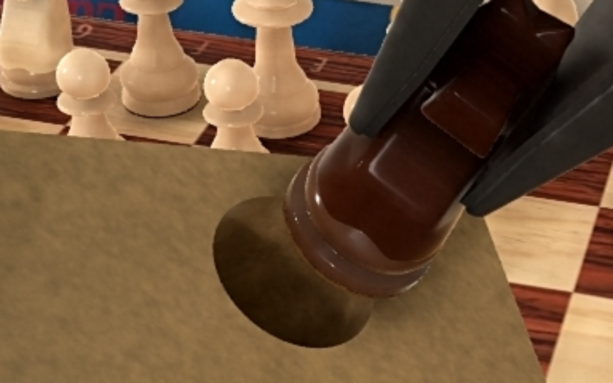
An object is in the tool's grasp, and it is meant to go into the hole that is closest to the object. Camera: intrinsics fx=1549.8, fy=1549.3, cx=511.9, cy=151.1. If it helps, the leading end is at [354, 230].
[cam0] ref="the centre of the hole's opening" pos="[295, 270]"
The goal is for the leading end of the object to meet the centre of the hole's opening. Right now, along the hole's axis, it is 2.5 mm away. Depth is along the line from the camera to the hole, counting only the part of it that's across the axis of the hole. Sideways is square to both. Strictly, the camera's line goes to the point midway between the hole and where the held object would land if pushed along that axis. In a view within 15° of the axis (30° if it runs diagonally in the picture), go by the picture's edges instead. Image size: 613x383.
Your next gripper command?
Shift the object 2 mm to the left and 8 mm toward the viewer. Then guide it straight in.
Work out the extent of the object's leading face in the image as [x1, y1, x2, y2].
[282, 165, 423, 299]
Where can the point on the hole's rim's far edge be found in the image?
[336, 224]
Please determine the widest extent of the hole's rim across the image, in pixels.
179 px
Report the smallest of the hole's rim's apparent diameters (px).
128 px
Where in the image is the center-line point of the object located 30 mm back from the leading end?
[496, 69]
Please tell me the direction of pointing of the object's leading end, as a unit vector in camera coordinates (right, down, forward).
[-0.55, 0.58, 0.60]
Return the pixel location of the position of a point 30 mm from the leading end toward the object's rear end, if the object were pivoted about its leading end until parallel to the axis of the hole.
[496, 69]
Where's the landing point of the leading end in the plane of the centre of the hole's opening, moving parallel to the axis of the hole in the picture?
[344, 242]
